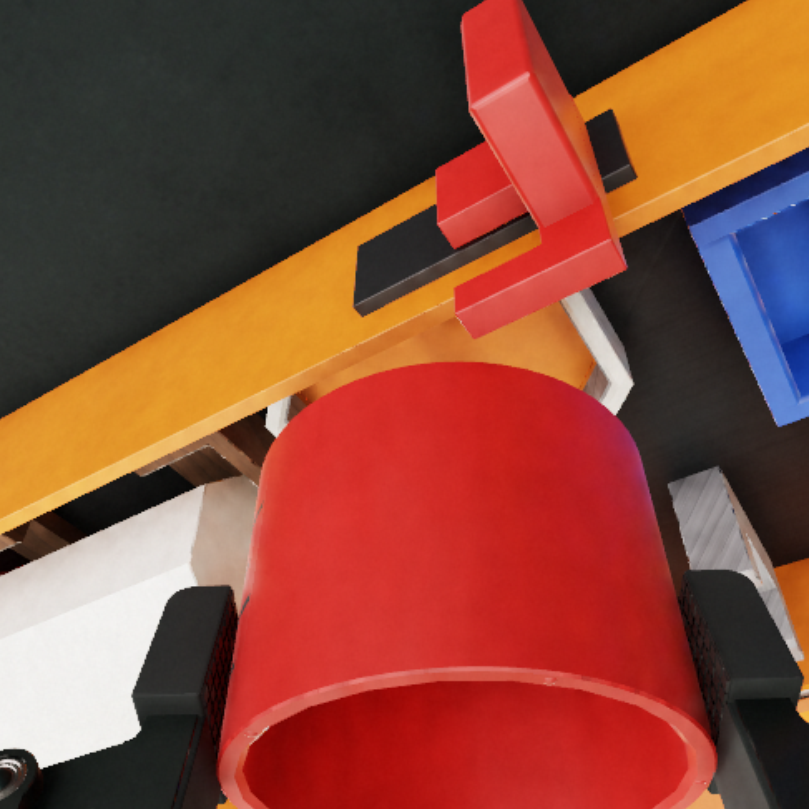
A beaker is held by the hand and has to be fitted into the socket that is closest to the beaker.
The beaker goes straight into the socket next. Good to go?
Not yet. Shift the beaker 16.5 mm farther from the camera. Then push it straight in.
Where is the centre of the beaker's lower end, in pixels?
[449, 500]
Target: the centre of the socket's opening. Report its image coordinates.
[443, 406]
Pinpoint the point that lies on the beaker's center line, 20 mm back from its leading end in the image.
[455, 618]
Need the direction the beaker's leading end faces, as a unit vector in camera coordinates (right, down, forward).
[0.00, -0.73, 0.69]
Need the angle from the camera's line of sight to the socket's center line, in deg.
45
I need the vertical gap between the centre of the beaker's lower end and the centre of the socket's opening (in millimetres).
36.5
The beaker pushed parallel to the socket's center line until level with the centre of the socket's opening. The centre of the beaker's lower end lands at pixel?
[444, 340]
